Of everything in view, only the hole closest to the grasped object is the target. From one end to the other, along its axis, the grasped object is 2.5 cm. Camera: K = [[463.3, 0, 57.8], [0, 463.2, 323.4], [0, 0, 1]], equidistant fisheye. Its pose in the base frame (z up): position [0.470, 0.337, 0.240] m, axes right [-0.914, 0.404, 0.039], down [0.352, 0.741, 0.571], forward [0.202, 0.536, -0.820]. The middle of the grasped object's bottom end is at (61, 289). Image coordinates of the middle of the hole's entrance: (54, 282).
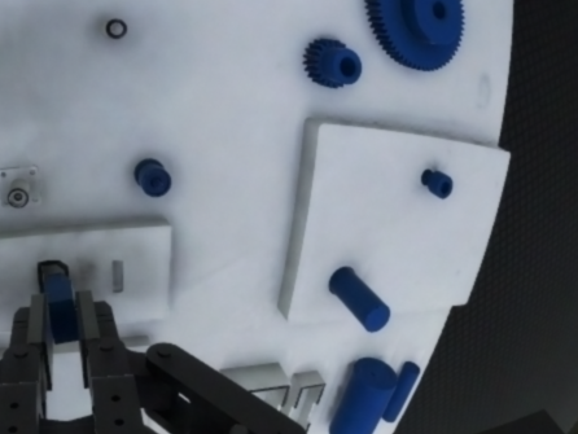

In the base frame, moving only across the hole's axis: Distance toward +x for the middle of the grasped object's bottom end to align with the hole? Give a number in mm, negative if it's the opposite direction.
2.7
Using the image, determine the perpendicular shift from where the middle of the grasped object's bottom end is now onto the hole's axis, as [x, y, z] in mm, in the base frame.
[2.7, -1.4, 0.0]
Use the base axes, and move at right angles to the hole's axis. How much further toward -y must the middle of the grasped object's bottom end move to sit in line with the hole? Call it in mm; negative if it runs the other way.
1.4
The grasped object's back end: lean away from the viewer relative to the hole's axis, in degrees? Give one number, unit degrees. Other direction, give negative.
0.8
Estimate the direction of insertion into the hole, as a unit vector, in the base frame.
[0.00, 0.00, -1.00]
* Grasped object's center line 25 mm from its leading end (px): (63, 322)
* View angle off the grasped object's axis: 31.5 degrees
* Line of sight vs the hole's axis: 29.8 degrees
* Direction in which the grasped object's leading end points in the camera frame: [-0.03, -0.58, 0.81]
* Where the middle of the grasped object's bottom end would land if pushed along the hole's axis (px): (60, 283)
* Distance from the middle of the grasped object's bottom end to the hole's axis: 3.0 mm
